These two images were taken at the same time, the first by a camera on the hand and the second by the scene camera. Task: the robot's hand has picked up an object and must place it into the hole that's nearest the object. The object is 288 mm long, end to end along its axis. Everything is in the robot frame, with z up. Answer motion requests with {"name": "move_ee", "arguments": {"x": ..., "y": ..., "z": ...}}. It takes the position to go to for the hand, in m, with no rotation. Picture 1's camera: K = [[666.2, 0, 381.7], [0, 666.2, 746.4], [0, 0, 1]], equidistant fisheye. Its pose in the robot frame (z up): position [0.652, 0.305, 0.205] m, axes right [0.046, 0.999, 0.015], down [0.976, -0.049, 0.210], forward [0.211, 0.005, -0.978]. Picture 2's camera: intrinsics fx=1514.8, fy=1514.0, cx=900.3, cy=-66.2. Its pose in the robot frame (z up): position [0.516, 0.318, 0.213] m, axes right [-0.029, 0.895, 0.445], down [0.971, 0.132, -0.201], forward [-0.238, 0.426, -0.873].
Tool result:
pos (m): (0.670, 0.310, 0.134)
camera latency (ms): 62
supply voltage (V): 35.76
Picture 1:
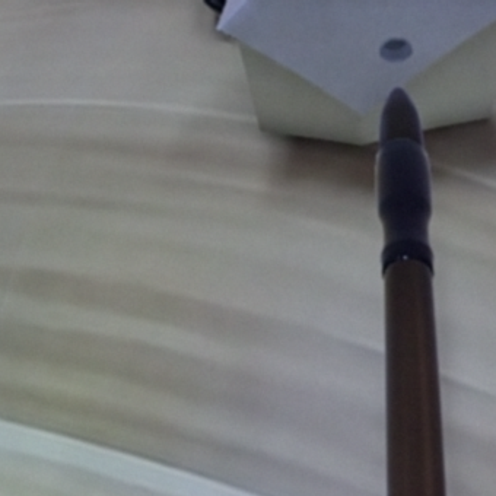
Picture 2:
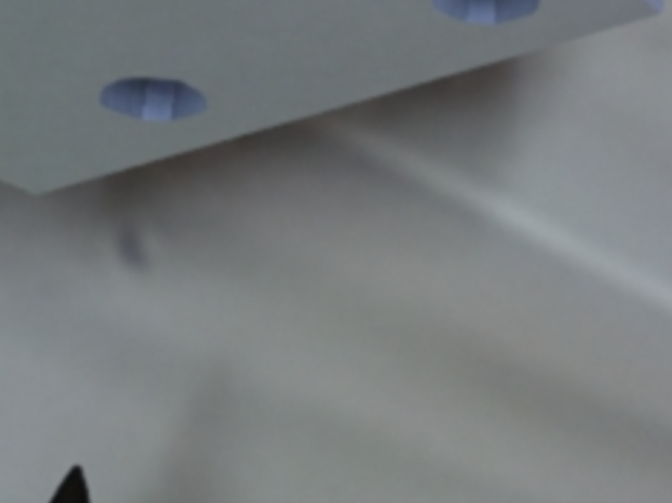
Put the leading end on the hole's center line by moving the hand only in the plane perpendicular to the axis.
{"name": "move_ee", "arguments": {"x": 0.671, "y": 0.311, "z": 0.131}}
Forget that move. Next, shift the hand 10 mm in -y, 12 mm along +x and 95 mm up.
{"name": "move_ee", "arguments": {"x": 0.682, "y": 0.300, "z": 0.229}}
